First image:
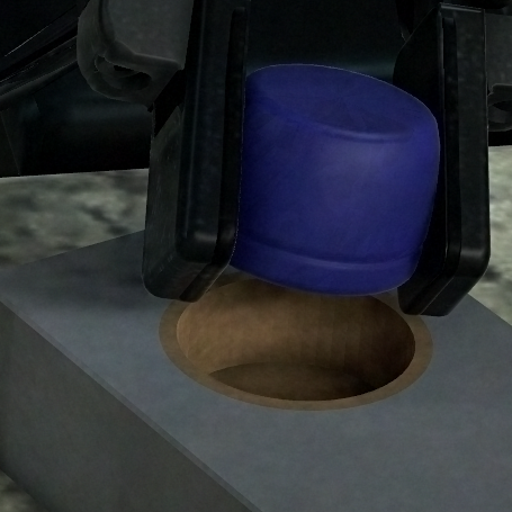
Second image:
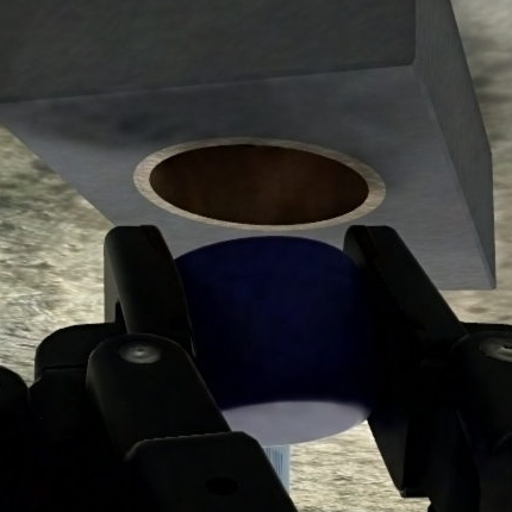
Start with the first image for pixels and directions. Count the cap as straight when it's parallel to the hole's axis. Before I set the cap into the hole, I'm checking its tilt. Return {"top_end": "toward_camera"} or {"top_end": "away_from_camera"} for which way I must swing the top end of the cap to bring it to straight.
{"top_end": "toward_camera"}
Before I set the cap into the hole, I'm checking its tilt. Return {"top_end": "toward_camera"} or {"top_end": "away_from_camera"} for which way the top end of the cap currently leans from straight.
{"top_end": "away_from_camera"}
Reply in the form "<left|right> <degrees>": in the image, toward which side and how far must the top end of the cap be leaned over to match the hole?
left 7
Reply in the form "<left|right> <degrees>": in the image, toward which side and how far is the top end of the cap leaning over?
right 7
